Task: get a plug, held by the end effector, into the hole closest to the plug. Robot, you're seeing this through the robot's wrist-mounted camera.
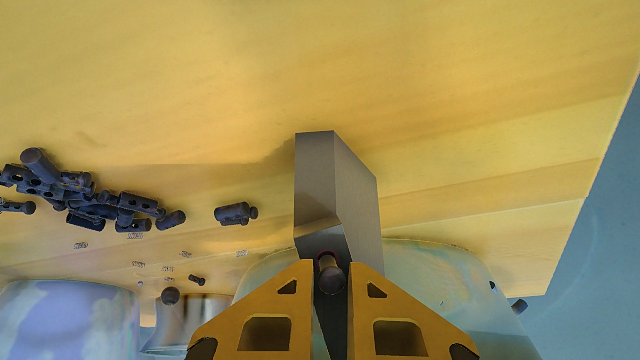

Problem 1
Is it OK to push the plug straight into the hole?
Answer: Yes. It's lined up and straight, so slide it straight in.
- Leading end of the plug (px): x=327, y=262
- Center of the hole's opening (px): x=327, y=261
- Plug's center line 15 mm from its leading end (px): x=331, y=279
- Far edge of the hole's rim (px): x=329, y=271
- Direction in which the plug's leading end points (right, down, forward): [-0.06, -0.09, 0.99]
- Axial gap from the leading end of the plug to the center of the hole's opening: 2.0 mm
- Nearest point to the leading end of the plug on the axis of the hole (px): x=327, y=263
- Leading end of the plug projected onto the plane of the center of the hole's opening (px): x=326, y=260
